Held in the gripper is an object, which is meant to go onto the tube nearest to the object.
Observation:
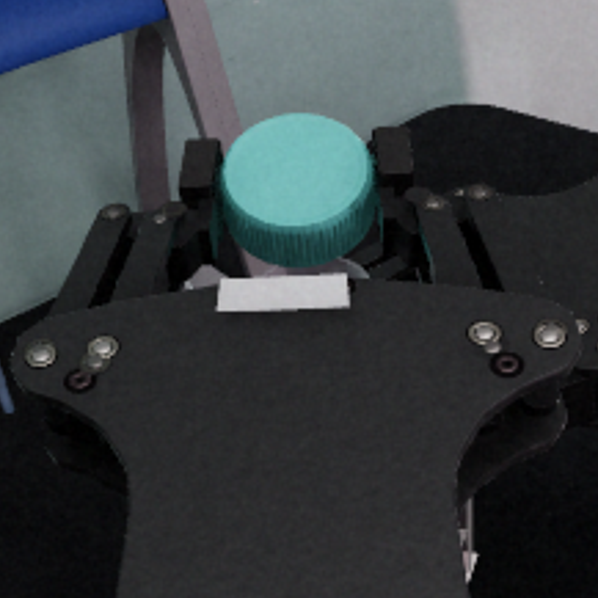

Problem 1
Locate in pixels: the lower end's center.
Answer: [300, 204]

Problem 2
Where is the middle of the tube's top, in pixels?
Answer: [310, 288]

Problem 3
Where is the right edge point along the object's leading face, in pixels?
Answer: [374, 194]

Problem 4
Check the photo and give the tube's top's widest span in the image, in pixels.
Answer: 121 px

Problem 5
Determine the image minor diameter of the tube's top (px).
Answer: 70 px

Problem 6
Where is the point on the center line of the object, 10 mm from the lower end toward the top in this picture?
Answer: [296, 177]

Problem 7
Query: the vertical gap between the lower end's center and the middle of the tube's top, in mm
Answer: 19.9 mm

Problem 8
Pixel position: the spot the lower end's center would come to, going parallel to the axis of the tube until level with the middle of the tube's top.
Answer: [310, 275]

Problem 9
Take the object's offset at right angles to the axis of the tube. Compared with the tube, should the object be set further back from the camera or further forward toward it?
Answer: Further forward

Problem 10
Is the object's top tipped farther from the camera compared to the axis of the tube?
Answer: no
